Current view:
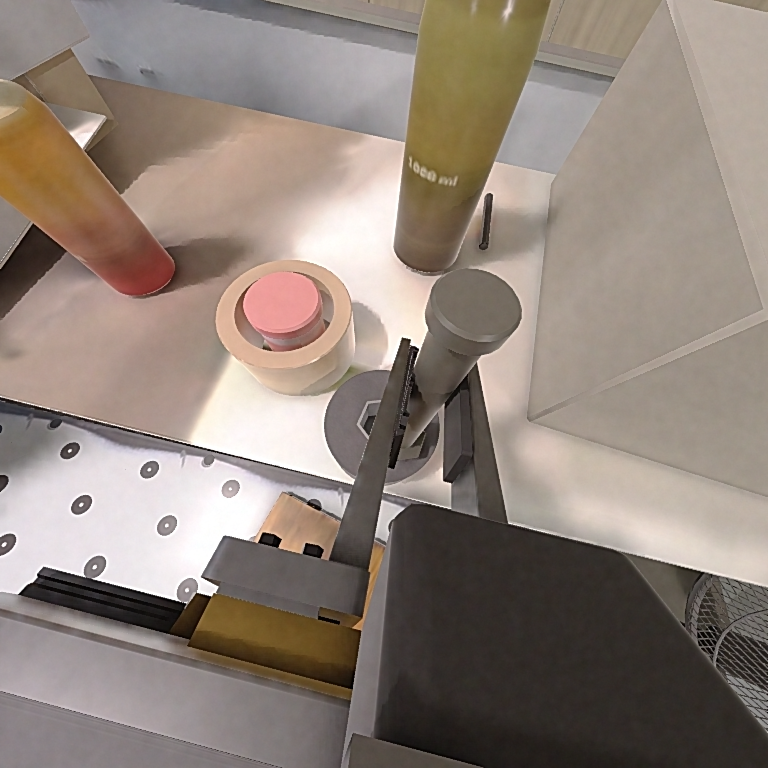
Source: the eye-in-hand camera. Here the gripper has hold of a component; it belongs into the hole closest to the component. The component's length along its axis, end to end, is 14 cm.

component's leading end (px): [401, 438]
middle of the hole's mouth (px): [382, 421]
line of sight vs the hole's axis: 16.2 degrees
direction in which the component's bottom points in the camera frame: [-0.08, 0.42, 0.91]
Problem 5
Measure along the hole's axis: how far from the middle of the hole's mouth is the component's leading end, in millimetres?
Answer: Unclear at this size: roughly 6 to 28 mm. A closer look would settle it.
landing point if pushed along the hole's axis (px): [399, 441]
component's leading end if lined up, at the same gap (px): [383, 417]
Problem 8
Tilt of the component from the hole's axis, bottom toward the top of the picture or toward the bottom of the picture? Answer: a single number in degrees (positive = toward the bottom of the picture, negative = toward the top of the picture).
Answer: +0.9
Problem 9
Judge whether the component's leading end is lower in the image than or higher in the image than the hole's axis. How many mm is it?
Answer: lower, 15 mm
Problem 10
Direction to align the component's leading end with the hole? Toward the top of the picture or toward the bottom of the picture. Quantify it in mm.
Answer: up, 15 mm
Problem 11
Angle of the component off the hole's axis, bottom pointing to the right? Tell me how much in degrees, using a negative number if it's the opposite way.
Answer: -0.8
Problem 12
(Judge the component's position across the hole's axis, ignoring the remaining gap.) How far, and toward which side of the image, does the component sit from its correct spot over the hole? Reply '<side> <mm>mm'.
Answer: right 12mm
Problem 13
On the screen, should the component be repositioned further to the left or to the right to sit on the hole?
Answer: It should be repositioned further to the left.
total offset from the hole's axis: 20 mm
